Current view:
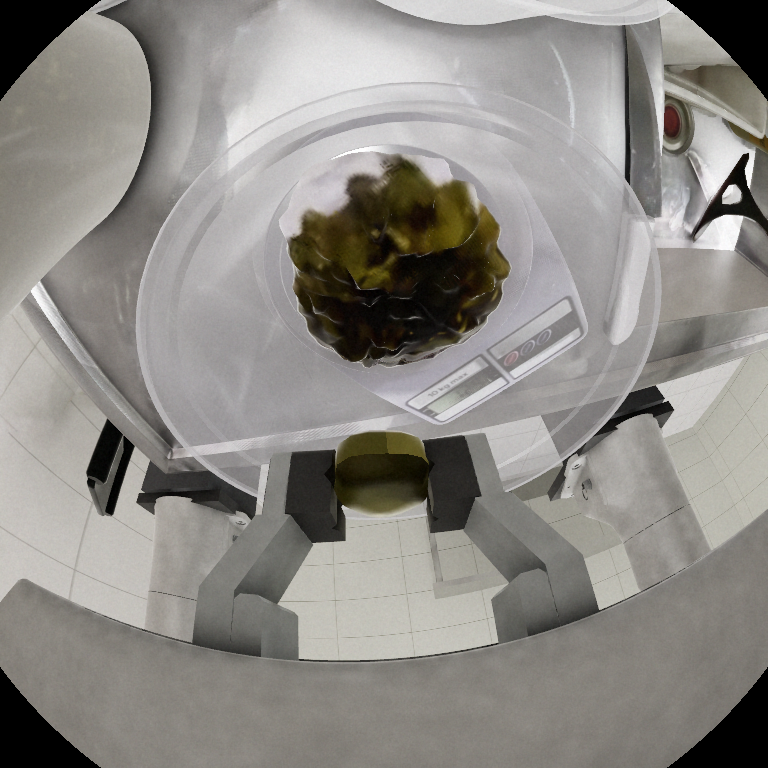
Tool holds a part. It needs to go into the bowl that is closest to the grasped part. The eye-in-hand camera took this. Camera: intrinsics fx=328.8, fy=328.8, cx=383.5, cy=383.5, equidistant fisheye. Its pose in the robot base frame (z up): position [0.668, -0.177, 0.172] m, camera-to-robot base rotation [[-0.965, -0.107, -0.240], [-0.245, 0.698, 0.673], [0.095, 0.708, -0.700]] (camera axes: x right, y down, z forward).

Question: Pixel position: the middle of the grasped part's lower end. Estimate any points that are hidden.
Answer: x=379, y=460
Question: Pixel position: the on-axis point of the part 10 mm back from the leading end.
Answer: x=381, y=497
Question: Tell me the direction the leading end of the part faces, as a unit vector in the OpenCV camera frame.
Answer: [-0.07, -0.70, 0.71]
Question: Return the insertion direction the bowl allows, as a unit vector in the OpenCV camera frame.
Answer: [-0.10, -0.71, 0.70]
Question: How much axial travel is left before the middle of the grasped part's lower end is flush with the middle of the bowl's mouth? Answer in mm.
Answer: 14 mm
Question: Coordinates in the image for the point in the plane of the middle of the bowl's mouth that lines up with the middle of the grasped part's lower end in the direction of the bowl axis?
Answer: x=374, y=416
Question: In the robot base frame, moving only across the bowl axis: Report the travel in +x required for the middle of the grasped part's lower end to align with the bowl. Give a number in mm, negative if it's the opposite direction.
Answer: -14
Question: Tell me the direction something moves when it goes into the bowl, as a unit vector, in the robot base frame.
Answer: [0.00, 0.00, -1.00]
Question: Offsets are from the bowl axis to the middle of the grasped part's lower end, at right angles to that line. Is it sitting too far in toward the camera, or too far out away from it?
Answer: Too far in toward the camera
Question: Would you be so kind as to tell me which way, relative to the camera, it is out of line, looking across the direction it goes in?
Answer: Toward the camera
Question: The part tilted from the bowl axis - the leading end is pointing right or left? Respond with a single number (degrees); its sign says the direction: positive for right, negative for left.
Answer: 1
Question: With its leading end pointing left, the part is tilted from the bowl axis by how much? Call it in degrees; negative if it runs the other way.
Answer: -1
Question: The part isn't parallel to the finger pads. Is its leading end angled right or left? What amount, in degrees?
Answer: 0 degrees
